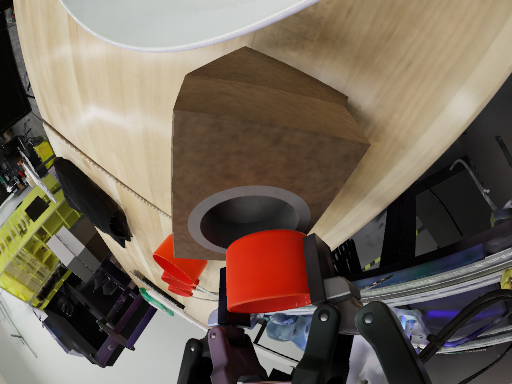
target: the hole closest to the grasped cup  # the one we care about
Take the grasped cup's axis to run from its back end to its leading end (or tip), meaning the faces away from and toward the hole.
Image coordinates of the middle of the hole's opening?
x=249, y=227
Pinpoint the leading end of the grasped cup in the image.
x=268, y=247
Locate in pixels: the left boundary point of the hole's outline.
x=201, y=233
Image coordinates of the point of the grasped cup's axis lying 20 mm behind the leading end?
x=273, y=279
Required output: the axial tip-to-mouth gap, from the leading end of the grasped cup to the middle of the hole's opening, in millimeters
4.4
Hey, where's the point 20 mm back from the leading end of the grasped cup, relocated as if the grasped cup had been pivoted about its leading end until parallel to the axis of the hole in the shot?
x=273, y=278
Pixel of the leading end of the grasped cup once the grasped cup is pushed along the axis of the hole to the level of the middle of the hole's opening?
x=267, y=240
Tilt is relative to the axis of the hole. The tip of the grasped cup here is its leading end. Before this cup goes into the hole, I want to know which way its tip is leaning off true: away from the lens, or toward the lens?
Toward the lens
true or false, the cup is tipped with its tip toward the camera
true
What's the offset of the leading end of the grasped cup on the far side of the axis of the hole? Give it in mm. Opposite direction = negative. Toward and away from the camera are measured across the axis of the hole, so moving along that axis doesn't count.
17.2
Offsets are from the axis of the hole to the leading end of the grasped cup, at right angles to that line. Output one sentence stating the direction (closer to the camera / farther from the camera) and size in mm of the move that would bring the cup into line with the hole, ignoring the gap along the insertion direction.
Move it 17.2 mm closer to the camera.
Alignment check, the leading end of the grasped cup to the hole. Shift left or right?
Left
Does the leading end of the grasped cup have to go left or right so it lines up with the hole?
Left
